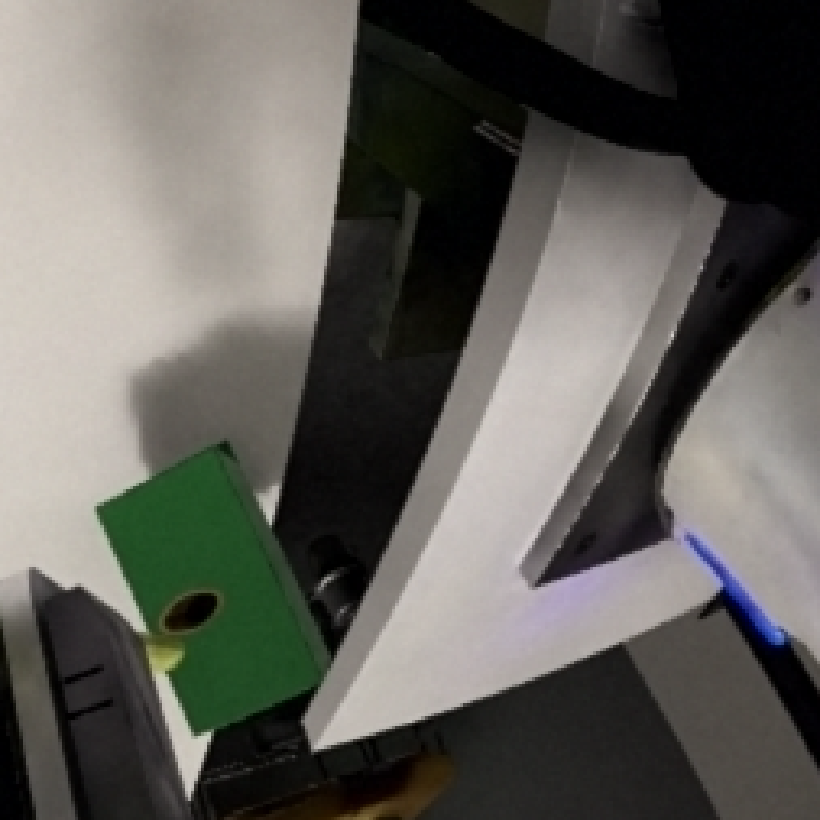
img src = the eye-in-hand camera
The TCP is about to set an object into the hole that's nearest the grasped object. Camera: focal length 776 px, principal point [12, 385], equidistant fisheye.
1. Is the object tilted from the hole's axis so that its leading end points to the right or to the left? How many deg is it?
Unclear from this view: somewhere between 17 degrees left and 11 degrees right. I'd look again from closer, or from another side.

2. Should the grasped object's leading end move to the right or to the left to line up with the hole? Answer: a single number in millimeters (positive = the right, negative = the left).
0

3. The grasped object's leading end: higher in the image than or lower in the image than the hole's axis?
Lower

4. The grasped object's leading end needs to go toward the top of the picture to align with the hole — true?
Yes
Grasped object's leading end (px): [164, 657]
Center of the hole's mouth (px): [190, 612]
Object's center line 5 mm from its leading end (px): [158, 657]
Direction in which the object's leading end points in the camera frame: [0.47, 0.35, 0.81]
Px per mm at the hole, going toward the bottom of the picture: 3.7

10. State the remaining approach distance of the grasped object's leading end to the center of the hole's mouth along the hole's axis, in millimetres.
Unclear when looking along the axis: roughly 15 to 37 mm. A side view would help.
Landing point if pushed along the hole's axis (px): [191, 644]
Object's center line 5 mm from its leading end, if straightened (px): [159, 660]
